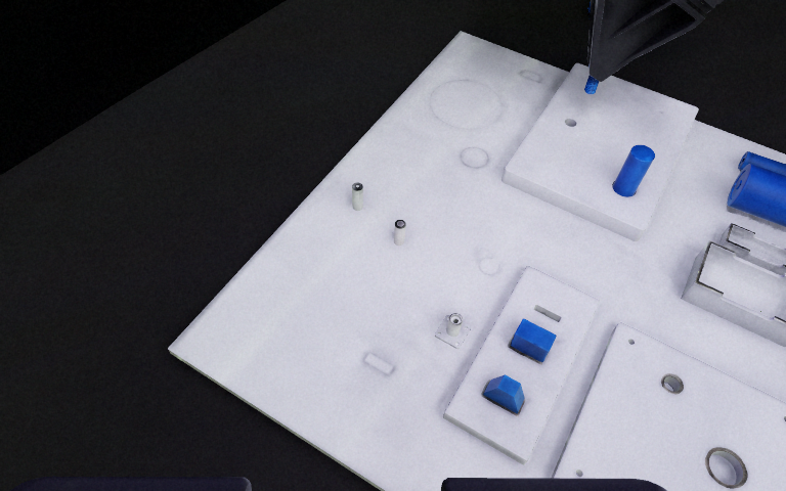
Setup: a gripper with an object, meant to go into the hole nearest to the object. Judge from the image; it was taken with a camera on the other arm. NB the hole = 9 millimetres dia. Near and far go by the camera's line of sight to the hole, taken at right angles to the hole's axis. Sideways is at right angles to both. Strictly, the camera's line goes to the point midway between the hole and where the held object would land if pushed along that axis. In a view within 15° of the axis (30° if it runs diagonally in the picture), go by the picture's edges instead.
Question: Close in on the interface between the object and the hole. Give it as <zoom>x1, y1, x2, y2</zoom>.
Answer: <zoom>540, 50, 650, 160</zoom>
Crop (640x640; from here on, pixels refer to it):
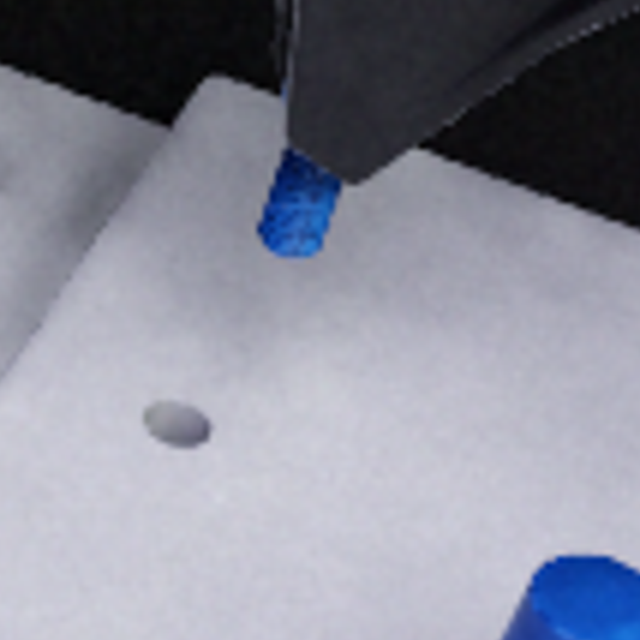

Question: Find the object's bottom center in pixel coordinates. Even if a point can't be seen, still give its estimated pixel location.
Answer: (289, 240)

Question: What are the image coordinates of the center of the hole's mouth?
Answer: (177, 422)

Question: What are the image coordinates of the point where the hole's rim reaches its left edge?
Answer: (144, 412)

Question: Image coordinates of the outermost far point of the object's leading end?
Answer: (296, 220)

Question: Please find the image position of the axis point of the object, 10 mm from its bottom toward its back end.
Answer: (310, 174)

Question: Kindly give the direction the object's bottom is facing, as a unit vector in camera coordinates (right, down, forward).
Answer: [0.00, 0.60, 0.80]

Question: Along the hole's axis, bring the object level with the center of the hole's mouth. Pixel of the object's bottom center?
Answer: (215, 428)
